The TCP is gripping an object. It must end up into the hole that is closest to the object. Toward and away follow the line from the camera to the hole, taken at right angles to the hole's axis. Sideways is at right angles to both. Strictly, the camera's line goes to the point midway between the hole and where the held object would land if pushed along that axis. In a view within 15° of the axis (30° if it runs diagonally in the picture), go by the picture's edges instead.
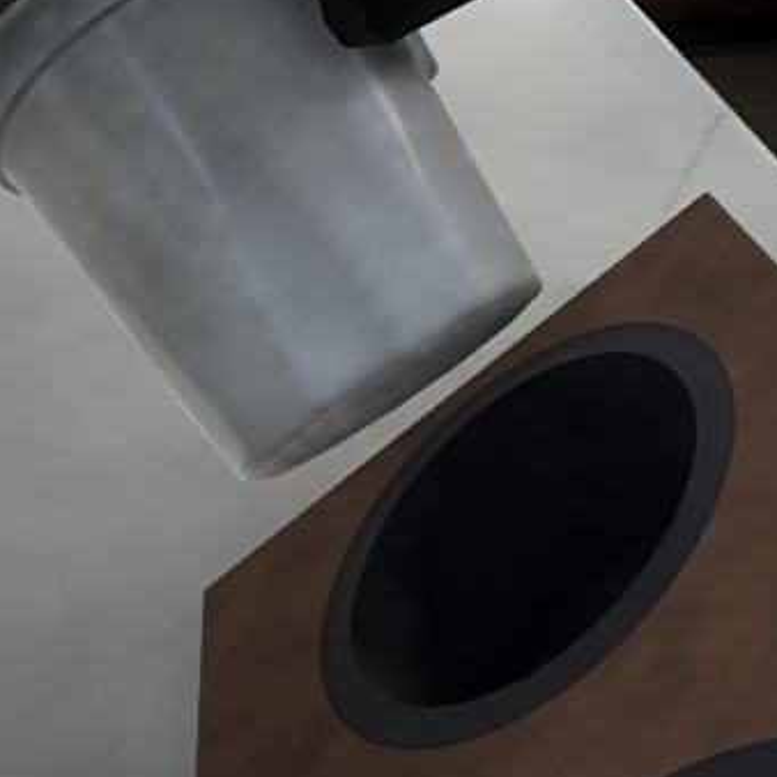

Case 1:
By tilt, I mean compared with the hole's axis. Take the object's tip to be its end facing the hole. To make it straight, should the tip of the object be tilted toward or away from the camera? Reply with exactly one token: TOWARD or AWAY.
AWAY
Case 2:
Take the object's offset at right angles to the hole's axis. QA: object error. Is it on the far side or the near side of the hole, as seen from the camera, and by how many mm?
Far side, 4.2 mm
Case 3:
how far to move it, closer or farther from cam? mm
closer, 4.2 mm
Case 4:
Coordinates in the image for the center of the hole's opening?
(515, 513)
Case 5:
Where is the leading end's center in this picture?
(401, 384)
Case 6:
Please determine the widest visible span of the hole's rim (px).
435 px
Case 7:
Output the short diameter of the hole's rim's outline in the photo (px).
234 px
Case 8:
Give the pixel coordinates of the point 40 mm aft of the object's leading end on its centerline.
(194, 77)
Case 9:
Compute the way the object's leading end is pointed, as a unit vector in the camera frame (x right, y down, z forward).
[0.57, 0.81, -0.12]
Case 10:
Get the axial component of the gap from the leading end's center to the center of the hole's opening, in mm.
18.2 mm
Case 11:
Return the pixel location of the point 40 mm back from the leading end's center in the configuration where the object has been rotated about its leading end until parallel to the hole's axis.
(118, 100)
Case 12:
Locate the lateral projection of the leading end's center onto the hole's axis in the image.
(406, 404)
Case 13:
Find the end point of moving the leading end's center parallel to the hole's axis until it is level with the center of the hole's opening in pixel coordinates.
(507, 491)
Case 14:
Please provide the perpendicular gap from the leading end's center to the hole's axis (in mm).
4.4 mm
